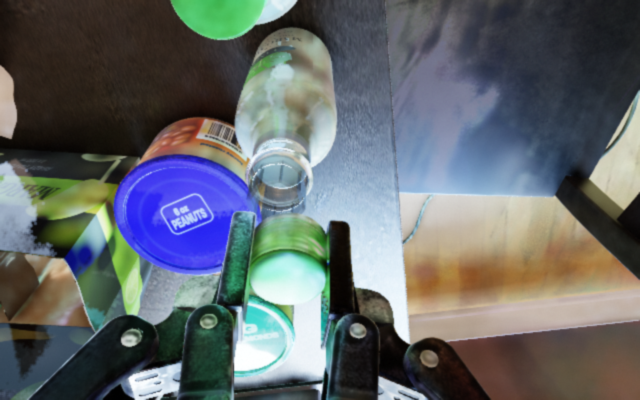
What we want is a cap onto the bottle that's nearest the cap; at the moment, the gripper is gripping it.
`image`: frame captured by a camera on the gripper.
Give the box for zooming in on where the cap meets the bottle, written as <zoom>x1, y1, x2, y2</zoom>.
<zoom>200, 140, 380, 320</zoom>
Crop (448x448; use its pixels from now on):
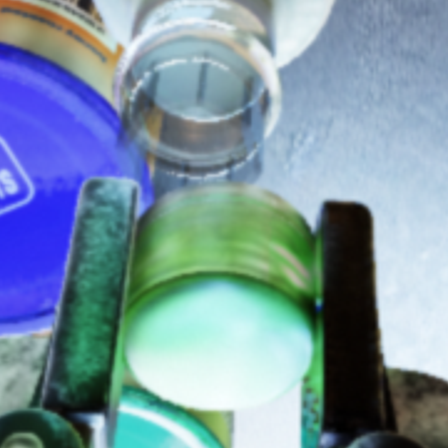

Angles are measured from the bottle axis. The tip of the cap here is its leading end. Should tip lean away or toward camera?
away

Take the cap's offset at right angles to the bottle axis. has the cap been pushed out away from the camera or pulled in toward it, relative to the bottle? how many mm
pushed out away from the camera, 9.0 mm

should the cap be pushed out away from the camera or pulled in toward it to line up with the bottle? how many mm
pulled in toward the camera, 9.0 mm
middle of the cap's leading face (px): (223, 251)
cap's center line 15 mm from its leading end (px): (218, 331)
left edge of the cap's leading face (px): (129, 243)
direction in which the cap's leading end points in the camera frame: [-0.01, -0.60, 0.80]
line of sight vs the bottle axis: 34°
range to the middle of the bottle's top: 16.2 cm
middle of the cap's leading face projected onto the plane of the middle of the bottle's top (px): (226, 216)
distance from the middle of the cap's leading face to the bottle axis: 10.7 mm
